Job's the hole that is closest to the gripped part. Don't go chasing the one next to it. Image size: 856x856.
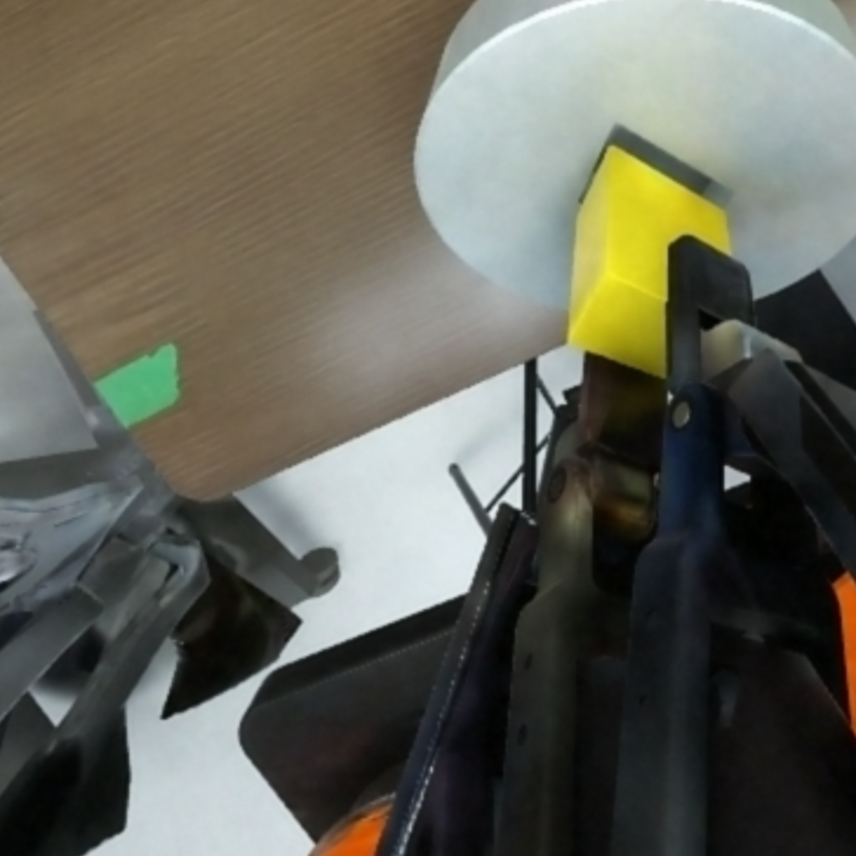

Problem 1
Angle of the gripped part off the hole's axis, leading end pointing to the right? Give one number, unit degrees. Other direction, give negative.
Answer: 1

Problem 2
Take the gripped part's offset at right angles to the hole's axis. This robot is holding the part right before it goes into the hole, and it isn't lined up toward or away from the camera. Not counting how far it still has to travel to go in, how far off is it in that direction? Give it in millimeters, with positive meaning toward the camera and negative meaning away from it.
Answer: -3.8 mm

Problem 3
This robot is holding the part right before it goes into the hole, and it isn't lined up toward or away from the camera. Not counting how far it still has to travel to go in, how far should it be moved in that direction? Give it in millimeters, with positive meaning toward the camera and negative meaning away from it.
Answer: +3.8 mm

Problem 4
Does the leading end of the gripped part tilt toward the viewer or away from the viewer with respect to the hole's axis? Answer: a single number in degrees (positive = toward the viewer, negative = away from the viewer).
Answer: -1

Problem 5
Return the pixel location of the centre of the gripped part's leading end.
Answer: [650, 213]

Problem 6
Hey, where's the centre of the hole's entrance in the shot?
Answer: [656, 197]

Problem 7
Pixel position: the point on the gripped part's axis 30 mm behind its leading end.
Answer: [654, 309]

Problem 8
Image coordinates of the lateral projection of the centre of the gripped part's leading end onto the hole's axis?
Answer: [656, 203]

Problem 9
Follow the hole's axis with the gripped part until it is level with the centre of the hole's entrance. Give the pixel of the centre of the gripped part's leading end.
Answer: [650, 206]
